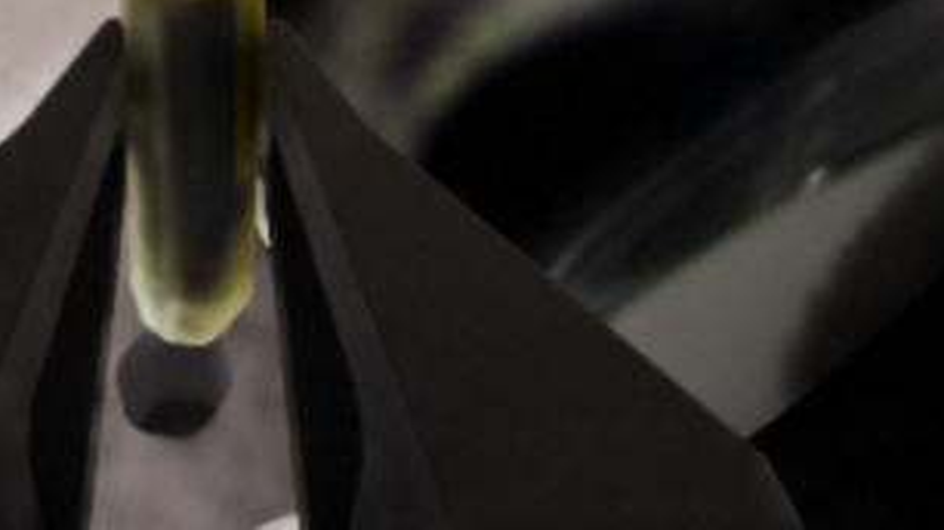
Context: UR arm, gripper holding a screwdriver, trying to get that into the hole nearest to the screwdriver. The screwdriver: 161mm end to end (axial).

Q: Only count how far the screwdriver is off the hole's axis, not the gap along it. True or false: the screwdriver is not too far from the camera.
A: True

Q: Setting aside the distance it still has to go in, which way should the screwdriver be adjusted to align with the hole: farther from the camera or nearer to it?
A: Farther

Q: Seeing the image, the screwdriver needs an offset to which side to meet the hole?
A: The left

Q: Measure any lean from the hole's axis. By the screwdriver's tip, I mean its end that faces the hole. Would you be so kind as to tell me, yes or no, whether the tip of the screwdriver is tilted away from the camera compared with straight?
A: No

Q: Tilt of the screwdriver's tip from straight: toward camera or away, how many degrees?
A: Toward, 8.0°
